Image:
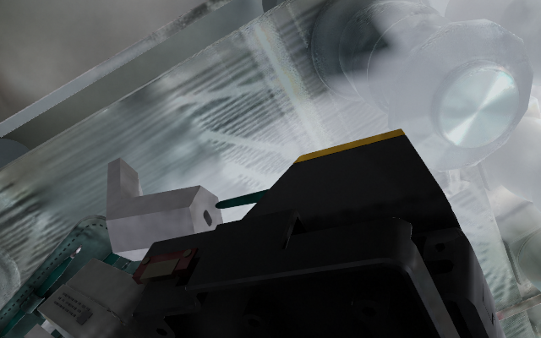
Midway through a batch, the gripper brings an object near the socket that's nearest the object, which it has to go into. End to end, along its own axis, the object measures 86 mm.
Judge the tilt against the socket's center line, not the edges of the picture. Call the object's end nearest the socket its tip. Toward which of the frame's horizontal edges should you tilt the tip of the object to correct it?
Toward the top edge
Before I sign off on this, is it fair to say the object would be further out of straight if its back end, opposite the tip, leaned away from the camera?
No
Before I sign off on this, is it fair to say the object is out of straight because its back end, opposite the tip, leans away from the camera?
No
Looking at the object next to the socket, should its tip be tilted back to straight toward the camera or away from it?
Its tip should be tilted back toward the camera.
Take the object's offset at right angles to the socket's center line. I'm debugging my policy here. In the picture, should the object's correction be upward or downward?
Downward
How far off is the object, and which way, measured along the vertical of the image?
4.4 mm toward the top
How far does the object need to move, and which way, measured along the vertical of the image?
4.4 mm toward the bottom
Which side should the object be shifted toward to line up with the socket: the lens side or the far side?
the lens side
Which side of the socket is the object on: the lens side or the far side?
the far side
